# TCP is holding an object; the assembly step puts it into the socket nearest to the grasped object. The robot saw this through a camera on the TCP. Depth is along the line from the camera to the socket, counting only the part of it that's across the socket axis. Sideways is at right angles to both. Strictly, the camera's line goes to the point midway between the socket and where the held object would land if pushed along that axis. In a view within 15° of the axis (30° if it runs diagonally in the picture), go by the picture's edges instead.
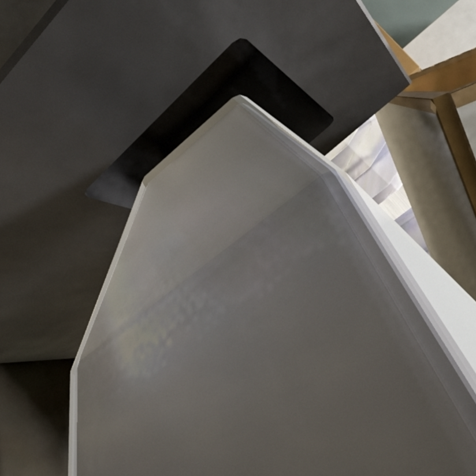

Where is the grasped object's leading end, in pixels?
[234, 176]

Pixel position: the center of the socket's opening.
[221, 153]

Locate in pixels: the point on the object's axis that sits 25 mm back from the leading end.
[265, 260]

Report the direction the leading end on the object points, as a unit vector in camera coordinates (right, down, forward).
[-0.17, -0.62, 0.76]

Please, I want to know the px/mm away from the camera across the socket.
2.4

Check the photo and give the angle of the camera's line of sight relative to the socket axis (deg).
58

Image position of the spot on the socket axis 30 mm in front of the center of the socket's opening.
[291, 264]

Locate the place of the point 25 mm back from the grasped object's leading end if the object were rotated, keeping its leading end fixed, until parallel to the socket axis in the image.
[294, 271]

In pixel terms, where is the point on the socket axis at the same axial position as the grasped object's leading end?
[234, 174]

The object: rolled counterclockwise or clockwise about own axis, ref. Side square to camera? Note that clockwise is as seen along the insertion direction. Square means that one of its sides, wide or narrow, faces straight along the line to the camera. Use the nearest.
Counterclockwise

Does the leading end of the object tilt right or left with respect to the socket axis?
Right

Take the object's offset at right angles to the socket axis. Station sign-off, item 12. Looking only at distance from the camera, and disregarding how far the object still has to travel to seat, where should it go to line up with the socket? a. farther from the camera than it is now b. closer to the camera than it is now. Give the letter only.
b

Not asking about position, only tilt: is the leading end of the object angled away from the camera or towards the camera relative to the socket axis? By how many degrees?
21° away

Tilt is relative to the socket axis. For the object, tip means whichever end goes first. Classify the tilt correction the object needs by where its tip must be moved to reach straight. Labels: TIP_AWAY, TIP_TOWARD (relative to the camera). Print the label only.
TIP_TOWARD

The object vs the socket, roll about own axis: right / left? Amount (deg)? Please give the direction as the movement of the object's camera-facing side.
1° right
